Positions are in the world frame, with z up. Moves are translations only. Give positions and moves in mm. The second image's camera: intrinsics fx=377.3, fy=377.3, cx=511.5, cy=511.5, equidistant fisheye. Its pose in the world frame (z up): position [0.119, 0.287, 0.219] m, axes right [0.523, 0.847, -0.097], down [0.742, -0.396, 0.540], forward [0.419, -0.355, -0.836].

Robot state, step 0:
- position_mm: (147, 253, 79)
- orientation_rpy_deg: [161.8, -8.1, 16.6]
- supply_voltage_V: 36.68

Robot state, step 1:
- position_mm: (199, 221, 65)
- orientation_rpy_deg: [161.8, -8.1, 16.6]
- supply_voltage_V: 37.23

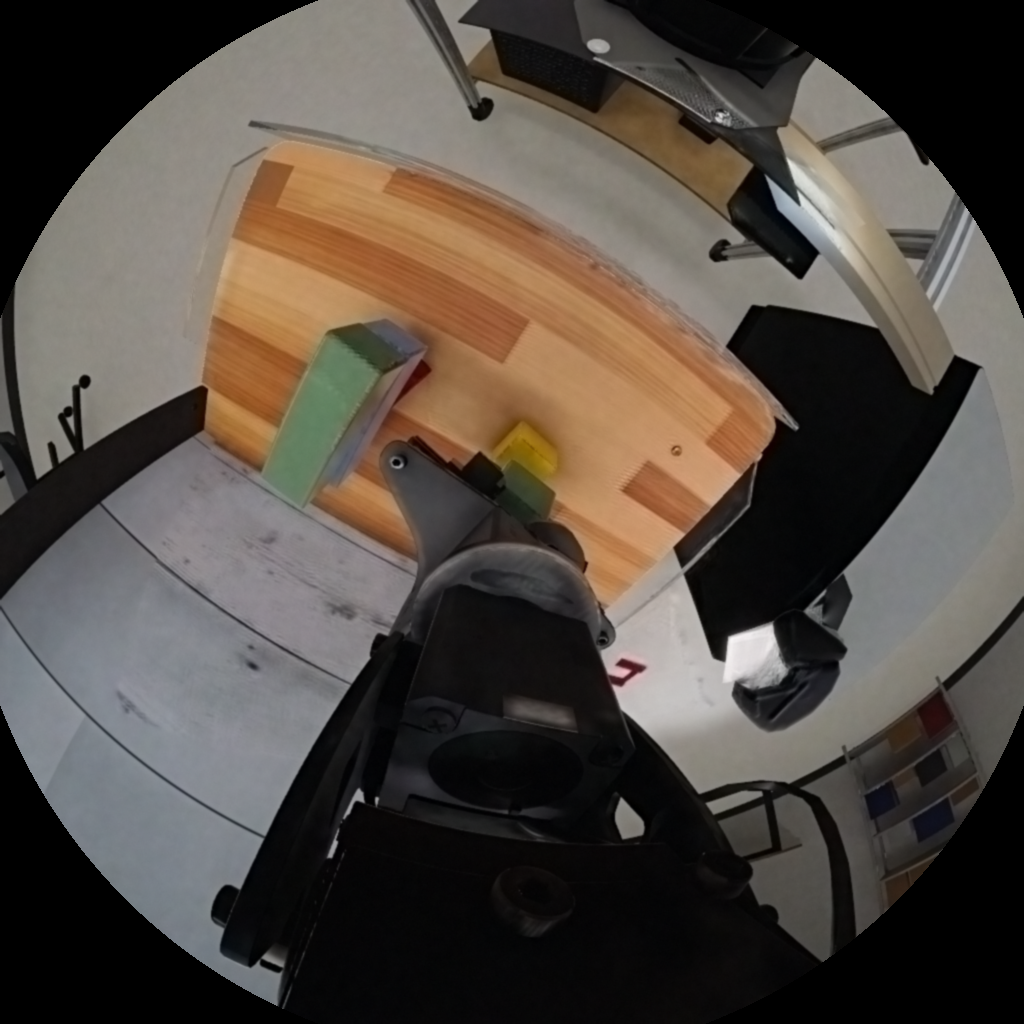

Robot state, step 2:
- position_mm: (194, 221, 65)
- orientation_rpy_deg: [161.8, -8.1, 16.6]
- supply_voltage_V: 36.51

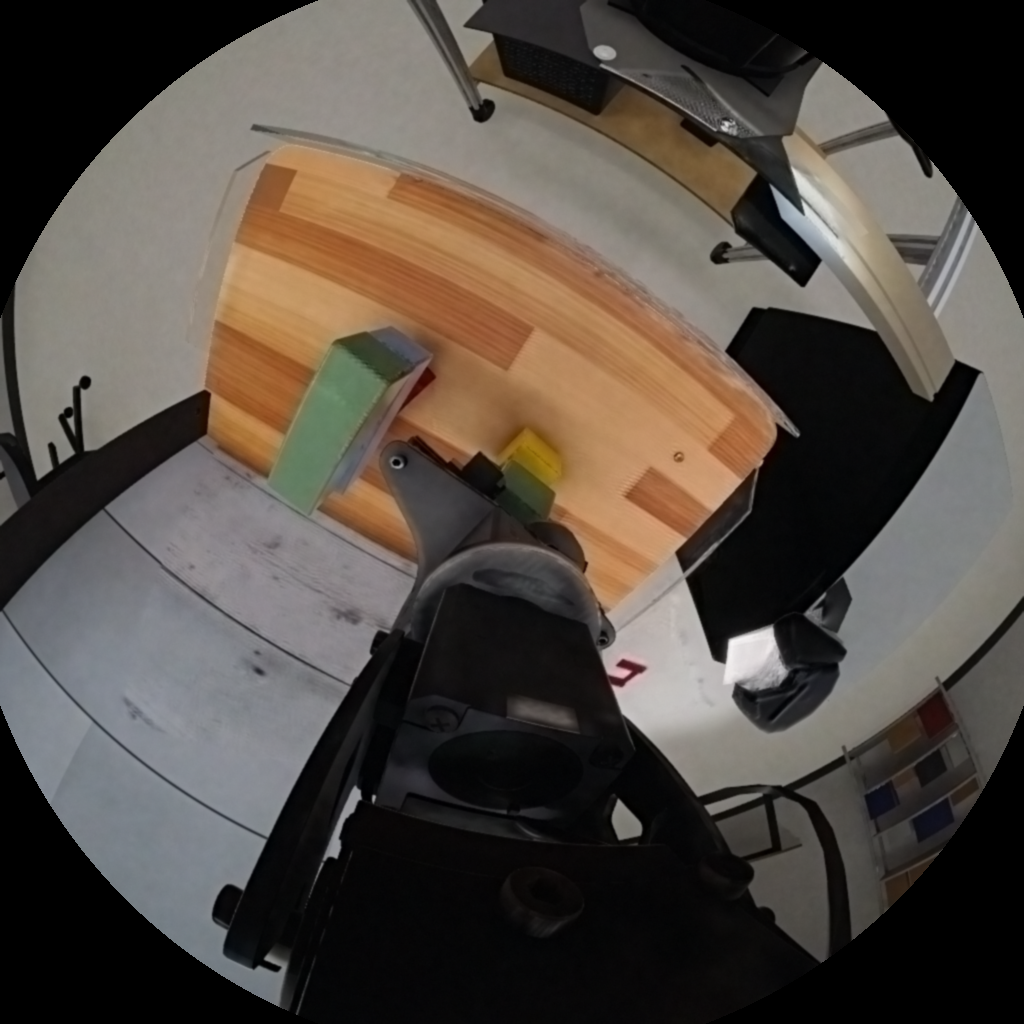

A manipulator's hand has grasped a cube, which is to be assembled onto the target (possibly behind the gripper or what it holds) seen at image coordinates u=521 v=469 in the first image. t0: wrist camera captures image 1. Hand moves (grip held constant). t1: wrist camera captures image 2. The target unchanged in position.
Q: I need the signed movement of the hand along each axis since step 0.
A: (47, -32, -14)

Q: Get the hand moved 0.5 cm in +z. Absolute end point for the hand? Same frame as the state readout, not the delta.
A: (194, 221, 70)
